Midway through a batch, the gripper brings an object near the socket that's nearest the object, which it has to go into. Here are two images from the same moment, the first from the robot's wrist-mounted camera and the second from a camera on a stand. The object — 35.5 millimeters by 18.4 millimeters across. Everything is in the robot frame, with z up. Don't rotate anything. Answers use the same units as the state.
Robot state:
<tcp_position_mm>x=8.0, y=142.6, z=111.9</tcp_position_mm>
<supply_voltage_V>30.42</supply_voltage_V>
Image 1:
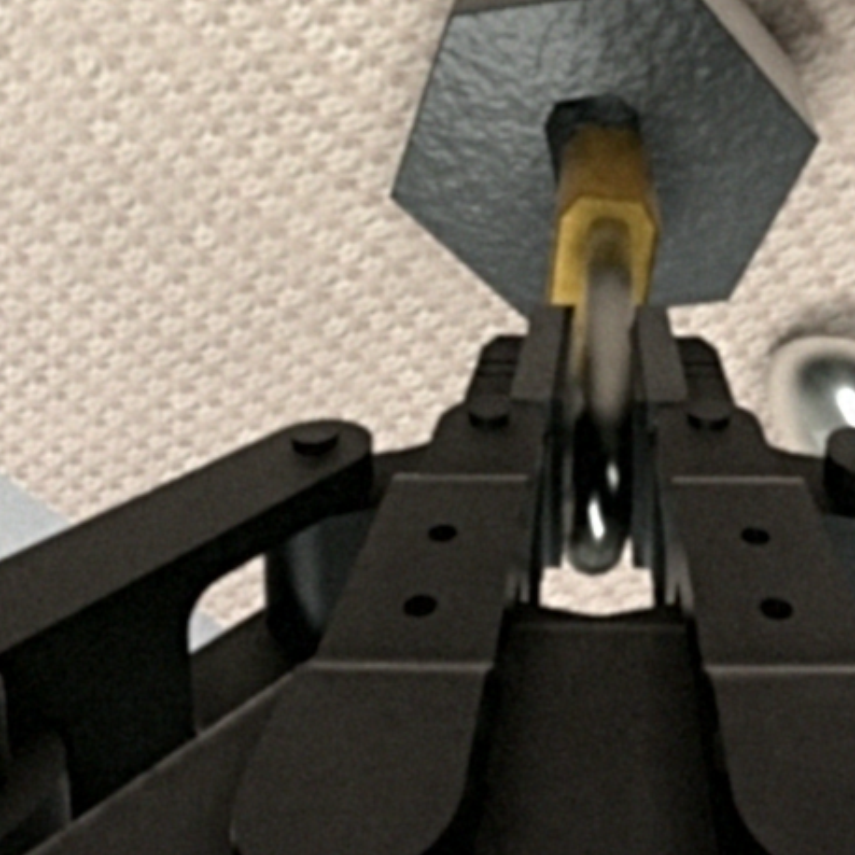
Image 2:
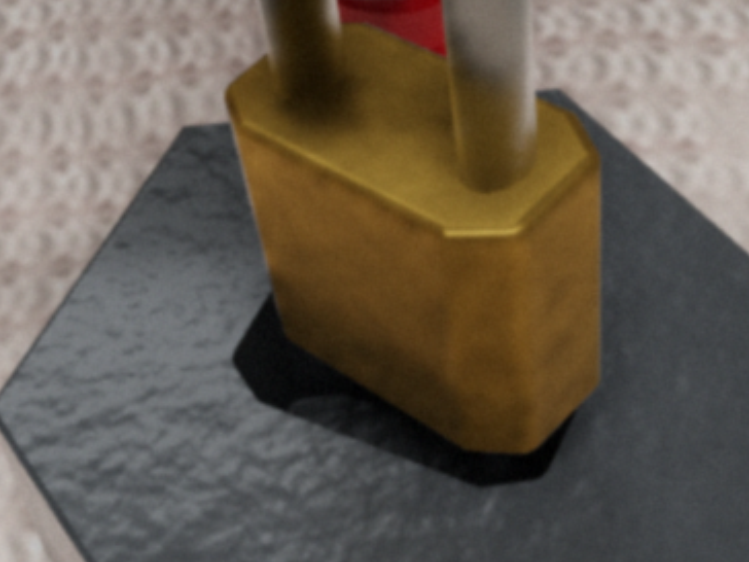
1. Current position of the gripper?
x=8.0, y=142.6, z=111.9

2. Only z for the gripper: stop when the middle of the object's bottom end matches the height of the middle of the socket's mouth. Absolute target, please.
x=8.0, y=142.6, z=103.8
